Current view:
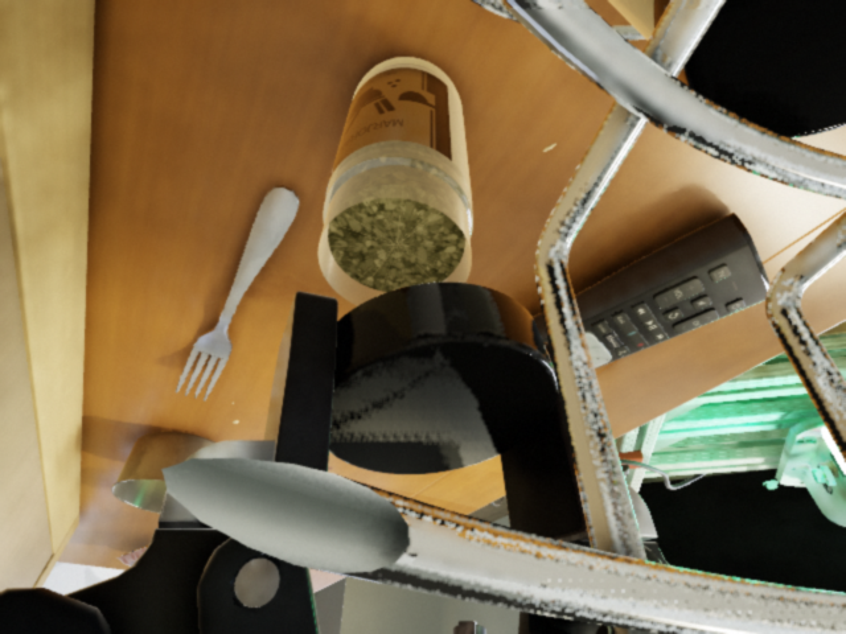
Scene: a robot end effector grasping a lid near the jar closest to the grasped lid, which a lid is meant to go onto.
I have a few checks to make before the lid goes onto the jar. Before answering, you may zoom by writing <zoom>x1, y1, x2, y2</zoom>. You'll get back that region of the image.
<zoom>250, 30, 650, 430</zoom>
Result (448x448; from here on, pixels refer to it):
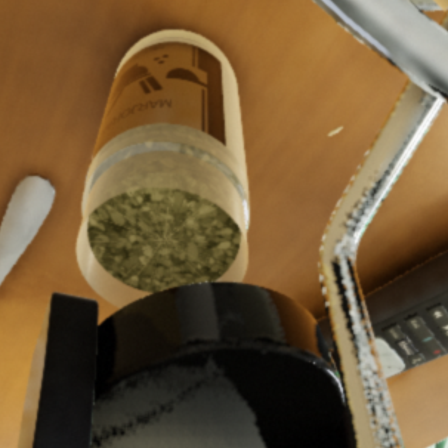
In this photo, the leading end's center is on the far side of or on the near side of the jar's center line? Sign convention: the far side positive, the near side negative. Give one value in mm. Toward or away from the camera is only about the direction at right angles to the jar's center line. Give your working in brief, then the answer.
Leading end at [200, 374], jar at [164, 240]
Gap along the axis ≈ 41.8 mm
Pushed straight on, it lands at [201, 231]
Its miss has a component of 11.0 px to the near side
Scale that way ≈ 3.33 px/mm
Offset = 11.0 / 3.33 = 3.3 mm
=> -3.3
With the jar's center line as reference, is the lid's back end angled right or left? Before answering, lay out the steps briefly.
Leading end at [200, 374]
10 mm back along its center line: [209, 422]
If it were straight, that would be at [200, 423]
The difference has a component of 8.8 px right
At about 5.97 px/mm, that's 8.8 / 5.97 = 1.5 mm
Its back end leans asin(1.5 / 10) = 9° that way, so its leading end points left
=> right
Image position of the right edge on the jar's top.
[241, 243]
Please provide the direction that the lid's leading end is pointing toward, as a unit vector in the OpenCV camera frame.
[-0.14, -0.71, 0.69]
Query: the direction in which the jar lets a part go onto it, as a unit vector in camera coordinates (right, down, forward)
[0.01, -0.74, 0.67]
